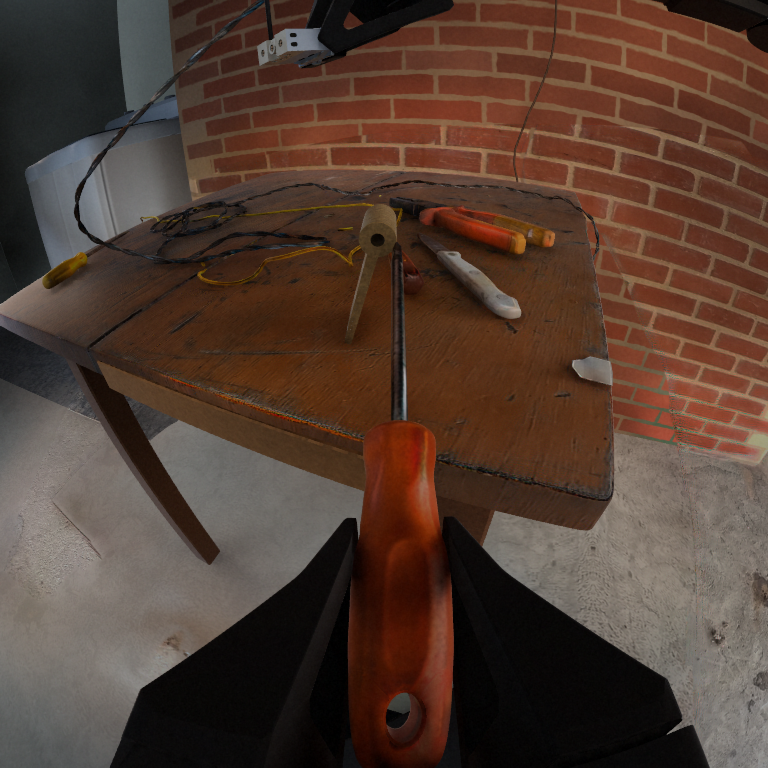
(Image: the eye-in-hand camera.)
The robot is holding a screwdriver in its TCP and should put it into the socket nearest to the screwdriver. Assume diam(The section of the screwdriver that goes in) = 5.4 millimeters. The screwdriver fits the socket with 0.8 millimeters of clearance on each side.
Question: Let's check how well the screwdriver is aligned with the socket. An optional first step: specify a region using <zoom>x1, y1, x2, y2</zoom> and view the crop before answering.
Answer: <zoom>330, 200, 430, 300</zoom>
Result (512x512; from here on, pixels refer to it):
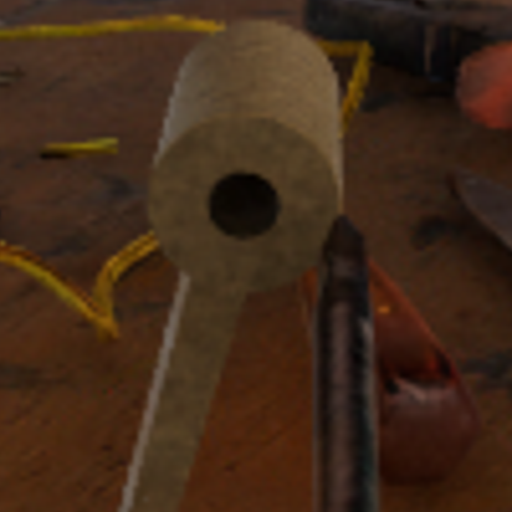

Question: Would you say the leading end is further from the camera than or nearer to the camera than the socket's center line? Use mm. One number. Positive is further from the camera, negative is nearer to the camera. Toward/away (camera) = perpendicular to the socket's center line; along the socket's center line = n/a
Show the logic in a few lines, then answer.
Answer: Leading end at (340, 217), socket at (243, 205)
Gap along the axis ≈ 3.8 mm
Pushed straight in, it lands at (340, 205)
Its miss has a component of 5.1 px nearer to the camera
Scale that way ≈ 9.63 px/mm
Offset = 5.1 / 9.63 = 0.5 mm
=> -0.5

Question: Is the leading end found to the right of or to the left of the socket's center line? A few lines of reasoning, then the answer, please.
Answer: Leading end at (340, 217), socket at (243, 205)
Gap along the axis ≈ 3.8 mm
Pushed straight in, it lands at (340, 205)
Its miss has a component of 97.0 px to the right
Scale that way ≈ 10.37 px/mm
Offset = 97.0 / 10.37 = 9.4 mm
=> Right

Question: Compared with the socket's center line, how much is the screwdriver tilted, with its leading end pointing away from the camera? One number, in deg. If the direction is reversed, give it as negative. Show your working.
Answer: Leading end at (340, 217)
30 mm back along its center line: (345, 405)
If it were straight, that would be at (342, 332)
The difference has a component of 75.6 px further from the camera
At about 11.01 px/mm, that's 75.6 / 11.01 = 6.9 mm
Its rear end leans asin(6.9 / 30) = 13° that way, so its leading end points nearer to the camera
=> -13

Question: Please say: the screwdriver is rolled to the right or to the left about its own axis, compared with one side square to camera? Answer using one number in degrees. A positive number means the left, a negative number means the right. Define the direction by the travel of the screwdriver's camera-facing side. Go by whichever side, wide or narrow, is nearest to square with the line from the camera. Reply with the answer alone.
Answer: -23
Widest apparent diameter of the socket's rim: 73 px
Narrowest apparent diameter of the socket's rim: 67 px
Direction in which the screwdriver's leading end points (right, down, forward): [0.01, -0.79, 0.61]
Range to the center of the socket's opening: 20.0 cm
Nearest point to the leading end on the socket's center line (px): (242, 217)
